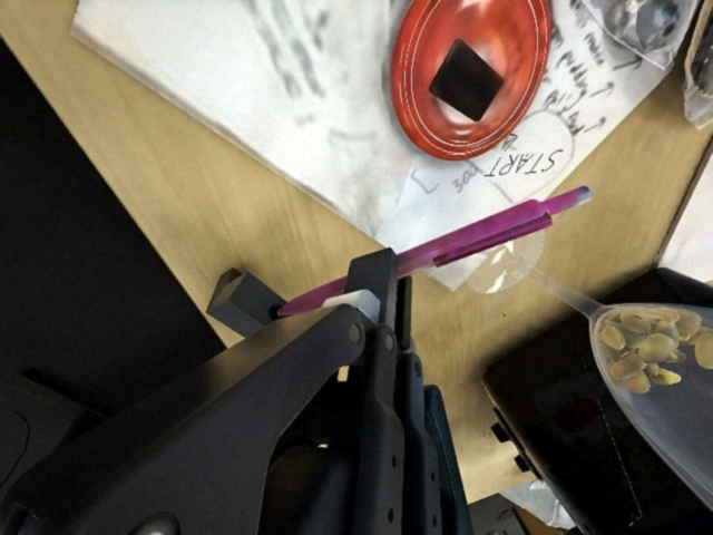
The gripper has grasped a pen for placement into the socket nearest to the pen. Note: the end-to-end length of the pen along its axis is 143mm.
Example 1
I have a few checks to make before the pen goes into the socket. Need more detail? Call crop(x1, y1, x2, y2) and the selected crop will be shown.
crop(190, 250, 330, 390)
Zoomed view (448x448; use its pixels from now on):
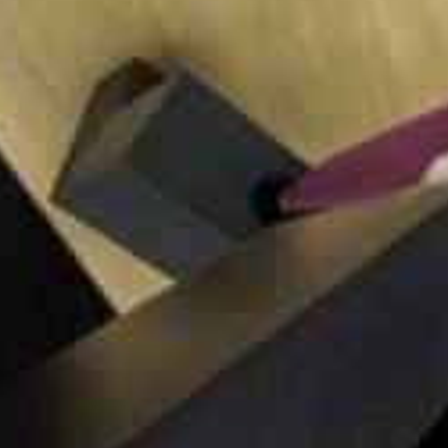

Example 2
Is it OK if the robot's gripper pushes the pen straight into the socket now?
Not yet. Swing the pen's tail end 12 degrees nearer to the camera, pivoting on its leading end. Move the pen 8.2 mm further from the camera. Then slide it straight in.
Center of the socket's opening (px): [280, 204]
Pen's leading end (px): [284, 203]
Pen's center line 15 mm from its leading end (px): [350, 178]
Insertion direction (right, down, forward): [-0.74, 0.32, 0.58]
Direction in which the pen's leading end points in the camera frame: [-0.85, 0.35, 0.40]
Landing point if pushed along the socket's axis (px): [244, 219]
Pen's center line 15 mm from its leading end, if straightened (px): [337, 183]
